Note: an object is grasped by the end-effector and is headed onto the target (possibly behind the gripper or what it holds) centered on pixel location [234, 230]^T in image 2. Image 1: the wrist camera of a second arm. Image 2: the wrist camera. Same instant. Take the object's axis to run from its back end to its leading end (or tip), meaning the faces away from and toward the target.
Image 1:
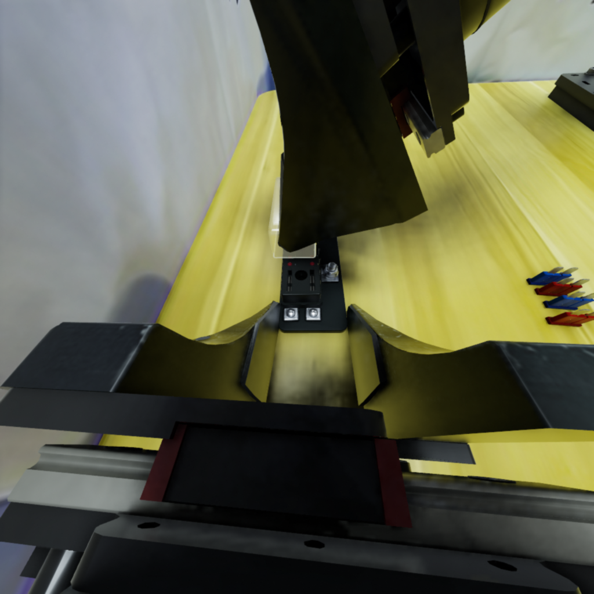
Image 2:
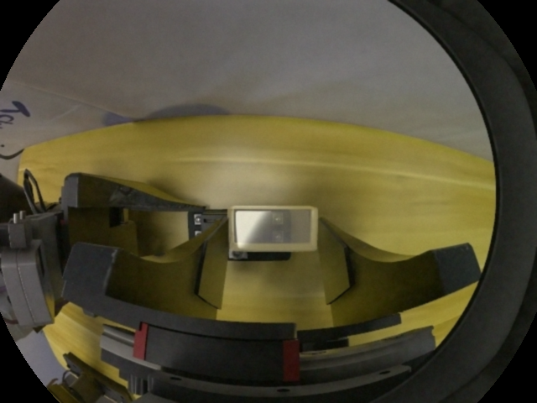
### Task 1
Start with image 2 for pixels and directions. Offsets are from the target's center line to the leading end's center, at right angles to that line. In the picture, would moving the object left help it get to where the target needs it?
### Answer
Yes

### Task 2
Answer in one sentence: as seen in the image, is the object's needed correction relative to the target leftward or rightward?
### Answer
Its needed correction is leftward.

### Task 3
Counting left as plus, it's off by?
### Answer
-32.7 mm

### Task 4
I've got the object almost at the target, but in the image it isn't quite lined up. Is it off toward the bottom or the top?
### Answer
top

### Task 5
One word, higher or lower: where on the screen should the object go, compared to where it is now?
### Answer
lower
